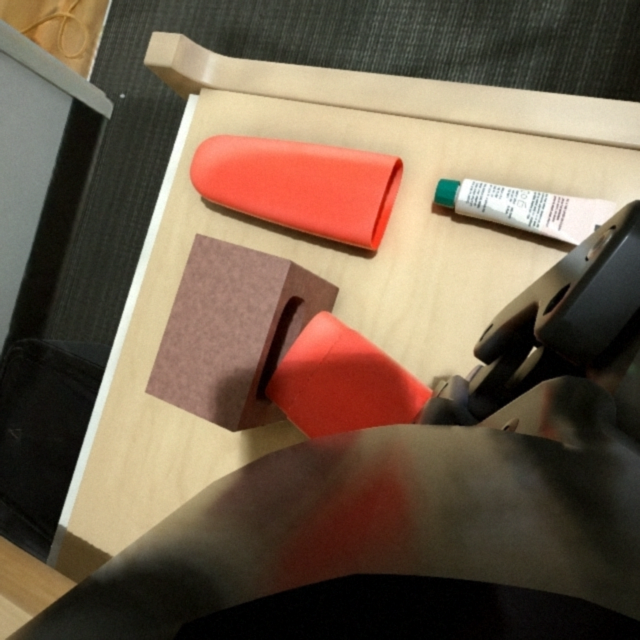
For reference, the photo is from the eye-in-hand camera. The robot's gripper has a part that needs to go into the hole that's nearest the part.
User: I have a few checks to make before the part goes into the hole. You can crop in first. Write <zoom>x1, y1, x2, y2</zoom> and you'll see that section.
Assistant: <zoom>260, 190, 540, 470</zoom>
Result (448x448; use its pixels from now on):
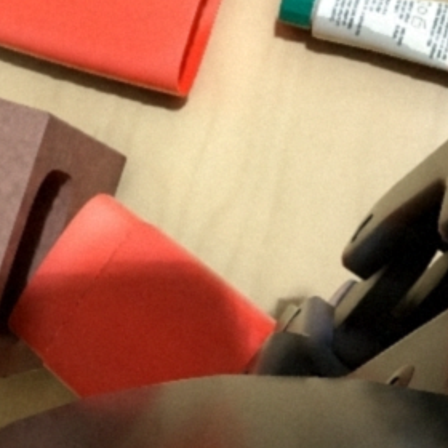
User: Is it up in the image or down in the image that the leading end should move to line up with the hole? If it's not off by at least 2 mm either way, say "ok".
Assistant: ok
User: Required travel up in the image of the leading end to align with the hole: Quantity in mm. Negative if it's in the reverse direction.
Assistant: -1.5
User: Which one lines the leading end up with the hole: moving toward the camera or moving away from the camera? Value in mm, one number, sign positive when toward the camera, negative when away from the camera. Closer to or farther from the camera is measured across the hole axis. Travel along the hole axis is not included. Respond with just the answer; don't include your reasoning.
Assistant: 0.3
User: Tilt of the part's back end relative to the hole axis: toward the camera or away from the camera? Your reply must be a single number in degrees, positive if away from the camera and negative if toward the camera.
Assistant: -3.2
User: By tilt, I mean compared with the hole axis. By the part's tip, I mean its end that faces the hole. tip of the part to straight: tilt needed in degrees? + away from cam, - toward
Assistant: -3.2°
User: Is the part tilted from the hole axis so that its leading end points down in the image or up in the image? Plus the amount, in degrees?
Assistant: up, 18.6 deg
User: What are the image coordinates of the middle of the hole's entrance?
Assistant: (34, 258)
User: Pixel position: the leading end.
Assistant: (61, 261)
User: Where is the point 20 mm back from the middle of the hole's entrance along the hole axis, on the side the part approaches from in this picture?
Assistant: (106, 284)
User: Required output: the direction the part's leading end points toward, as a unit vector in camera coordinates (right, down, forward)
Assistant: [-0.72, -0.56, 0.41]
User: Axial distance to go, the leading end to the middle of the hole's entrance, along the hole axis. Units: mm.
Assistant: 6.8 mm
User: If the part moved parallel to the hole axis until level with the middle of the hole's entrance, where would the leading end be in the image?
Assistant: (37, 253)
